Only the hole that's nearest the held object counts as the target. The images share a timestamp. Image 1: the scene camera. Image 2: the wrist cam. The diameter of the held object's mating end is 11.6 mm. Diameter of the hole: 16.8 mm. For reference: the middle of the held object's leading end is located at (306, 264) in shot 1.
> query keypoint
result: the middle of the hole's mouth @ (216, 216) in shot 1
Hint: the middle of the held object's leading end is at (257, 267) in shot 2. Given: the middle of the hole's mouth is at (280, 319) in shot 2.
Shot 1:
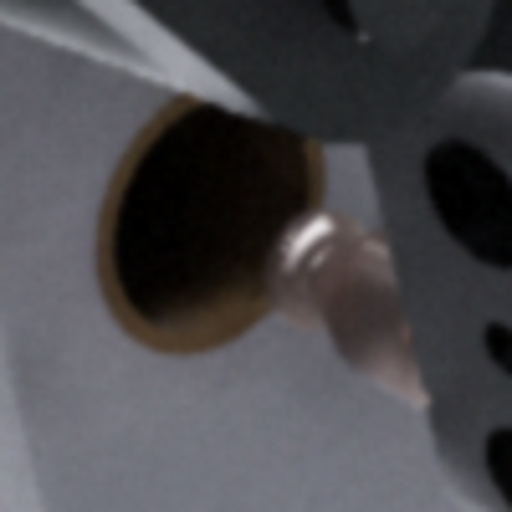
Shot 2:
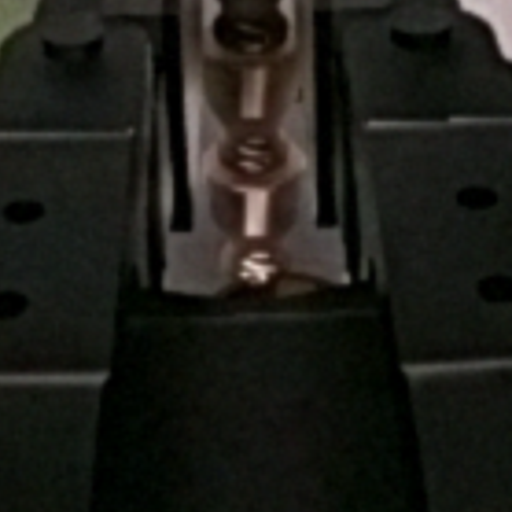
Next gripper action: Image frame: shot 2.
Swing the held object's rear end 3° to the far side, pivoting on its leading end. Shift the held object 2 mm right and 3 mm to the near side. Then guide it straight in.
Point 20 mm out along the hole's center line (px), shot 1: (423, 310)
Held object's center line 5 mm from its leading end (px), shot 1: (355, 284)
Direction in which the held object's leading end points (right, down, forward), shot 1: [-0.75, -0.23, 0.62]
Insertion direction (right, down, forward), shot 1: [-0.77, -0.27, 0.58]
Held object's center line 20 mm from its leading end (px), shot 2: (251, 128)
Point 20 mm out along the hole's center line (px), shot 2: (274, 179)
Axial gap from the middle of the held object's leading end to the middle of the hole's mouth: 6 mm
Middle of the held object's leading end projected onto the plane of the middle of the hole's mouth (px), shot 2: (259, 303)
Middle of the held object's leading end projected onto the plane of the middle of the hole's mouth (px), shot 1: (253, 240)
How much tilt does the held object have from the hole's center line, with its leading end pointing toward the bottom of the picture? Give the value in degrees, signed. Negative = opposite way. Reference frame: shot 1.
2
